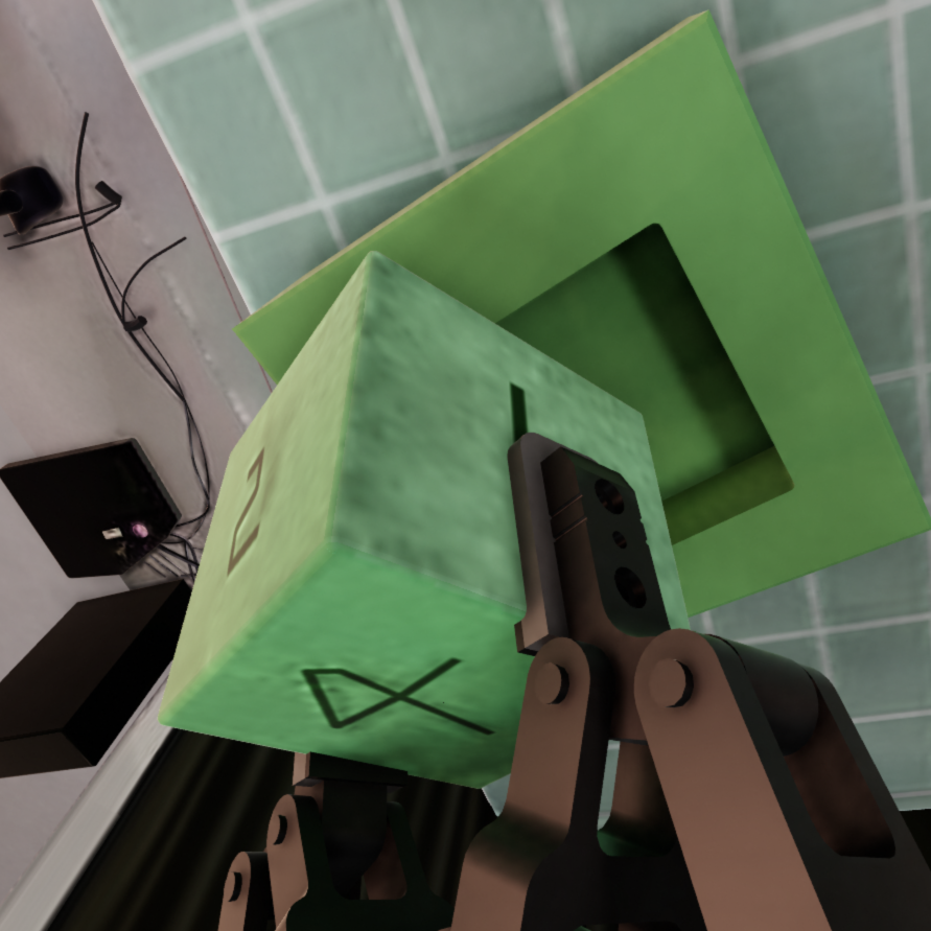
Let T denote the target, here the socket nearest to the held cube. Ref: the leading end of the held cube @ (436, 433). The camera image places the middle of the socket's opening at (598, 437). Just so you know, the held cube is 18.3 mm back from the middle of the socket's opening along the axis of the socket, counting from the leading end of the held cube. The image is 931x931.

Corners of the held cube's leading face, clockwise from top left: (372, 244), (655, 419), (476, 552), (216, 447)
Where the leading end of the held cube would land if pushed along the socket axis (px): (451, 399)

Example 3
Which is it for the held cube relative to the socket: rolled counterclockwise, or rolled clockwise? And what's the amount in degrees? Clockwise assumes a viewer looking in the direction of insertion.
17° counterclockwise

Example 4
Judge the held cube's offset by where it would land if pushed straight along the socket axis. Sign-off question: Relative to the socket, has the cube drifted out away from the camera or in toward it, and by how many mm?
In toward the camera, 1 mm

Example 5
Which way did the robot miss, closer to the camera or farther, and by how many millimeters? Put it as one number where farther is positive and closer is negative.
-1 mm
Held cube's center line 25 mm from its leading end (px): (433, 522)

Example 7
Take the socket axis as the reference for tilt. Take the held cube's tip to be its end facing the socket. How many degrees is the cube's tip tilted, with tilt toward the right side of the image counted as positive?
-13°

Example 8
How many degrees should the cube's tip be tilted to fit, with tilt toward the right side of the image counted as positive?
13°

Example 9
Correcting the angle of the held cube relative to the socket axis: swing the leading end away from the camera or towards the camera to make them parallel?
Away
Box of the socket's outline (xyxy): [391, 221, 802, 598]
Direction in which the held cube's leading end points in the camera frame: [-0.05, -0.75, 0.66]
